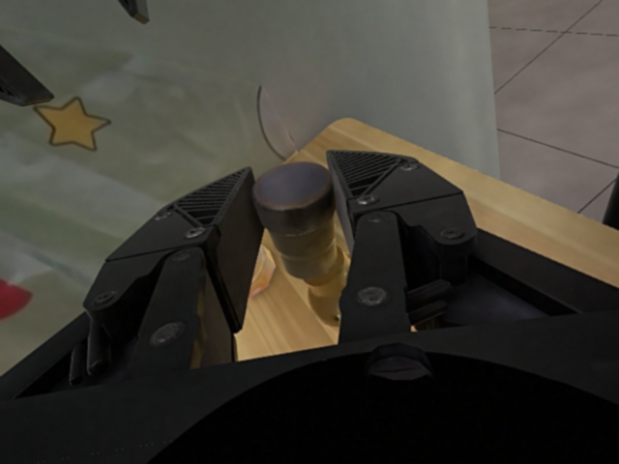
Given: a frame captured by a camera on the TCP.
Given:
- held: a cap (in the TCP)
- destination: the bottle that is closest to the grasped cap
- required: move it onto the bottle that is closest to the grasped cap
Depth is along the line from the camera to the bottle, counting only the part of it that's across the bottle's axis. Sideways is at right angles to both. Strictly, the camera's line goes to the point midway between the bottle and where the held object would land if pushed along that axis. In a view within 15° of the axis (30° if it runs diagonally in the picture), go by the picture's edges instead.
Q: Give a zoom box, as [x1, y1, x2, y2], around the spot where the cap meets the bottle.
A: [220, 170, 400, 350]
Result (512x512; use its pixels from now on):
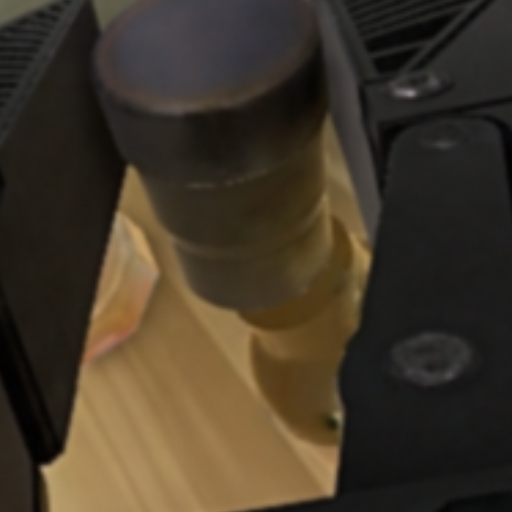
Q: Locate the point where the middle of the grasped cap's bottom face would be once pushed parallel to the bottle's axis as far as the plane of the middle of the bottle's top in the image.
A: [281, 279]
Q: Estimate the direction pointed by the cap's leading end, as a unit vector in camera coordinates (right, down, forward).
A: [0.18, 0.72, 0.67]
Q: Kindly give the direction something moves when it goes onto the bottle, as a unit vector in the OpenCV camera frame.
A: [0.45, 0.55, 0.70]
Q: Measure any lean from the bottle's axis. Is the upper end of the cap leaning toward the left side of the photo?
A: No
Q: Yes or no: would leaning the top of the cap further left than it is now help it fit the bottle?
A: yes
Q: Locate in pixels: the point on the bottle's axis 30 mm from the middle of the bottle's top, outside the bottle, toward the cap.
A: [207, 175]
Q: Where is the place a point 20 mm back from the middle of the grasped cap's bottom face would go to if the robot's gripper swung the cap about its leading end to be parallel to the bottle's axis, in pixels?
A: [197, 187]
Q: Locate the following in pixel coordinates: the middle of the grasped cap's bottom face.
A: [255, 251]
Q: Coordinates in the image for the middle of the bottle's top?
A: [288, 267]
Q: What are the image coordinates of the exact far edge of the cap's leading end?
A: [219, 208]
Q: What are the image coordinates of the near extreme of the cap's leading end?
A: [296, 299]
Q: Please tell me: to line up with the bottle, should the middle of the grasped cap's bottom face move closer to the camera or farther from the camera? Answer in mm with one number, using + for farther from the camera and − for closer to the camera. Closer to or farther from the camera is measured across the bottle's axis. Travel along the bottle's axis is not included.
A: 1.0
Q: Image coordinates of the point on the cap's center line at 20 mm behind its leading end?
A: [233, 166]
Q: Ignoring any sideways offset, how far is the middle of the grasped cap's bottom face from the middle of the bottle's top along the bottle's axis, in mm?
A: 10.3 mm
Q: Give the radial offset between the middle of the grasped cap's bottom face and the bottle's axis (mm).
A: 2.6
